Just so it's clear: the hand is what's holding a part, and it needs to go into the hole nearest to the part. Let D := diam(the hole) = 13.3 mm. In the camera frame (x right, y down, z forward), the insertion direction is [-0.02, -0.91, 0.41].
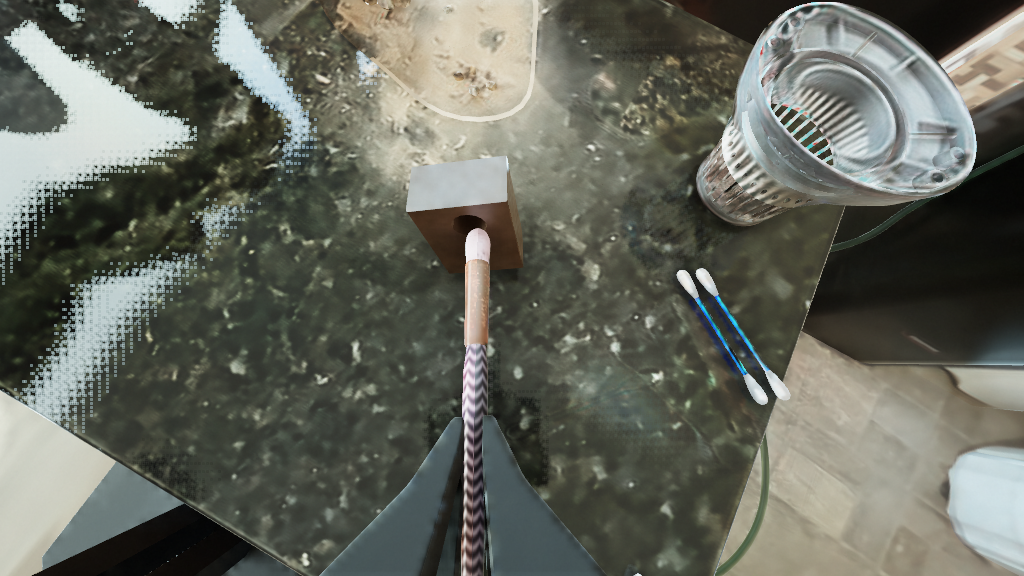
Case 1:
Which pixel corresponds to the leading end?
[478, 229]

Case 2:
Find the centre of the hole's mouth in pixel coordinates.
[469, 225]

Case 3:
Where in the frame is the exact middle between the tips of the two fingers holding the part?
[474, 433]

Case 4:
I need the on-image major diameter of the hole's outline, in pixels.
35

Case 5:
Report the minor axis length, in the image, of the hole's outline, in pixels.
20

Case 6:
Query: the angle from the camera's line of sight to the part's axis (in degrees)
55

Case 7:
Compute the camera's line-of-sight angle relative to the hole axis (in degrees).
55

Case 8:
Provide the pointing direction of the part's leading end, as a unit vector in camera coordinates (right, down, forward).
[-0.03, -0.90, 0.43]

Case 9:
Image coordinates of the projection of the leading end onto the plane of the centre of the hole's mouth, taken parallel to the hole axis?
[478, 228]

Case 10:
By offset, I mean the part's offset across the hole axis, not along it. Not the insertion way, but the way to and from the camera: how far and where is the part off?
2 mm too far from the camera

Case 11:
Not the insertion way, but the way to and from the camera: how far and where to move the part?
2 mm closer to the camera

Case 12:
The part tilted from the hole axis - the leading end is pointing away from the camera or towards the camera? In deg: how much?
1 degree away

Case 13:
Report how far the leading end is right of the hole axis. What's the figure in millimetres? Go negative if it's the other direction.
+4

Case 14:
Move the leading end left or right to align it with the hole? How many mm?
4 mm left

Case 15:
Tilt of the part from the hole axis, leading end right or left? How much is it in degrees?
0 degrees
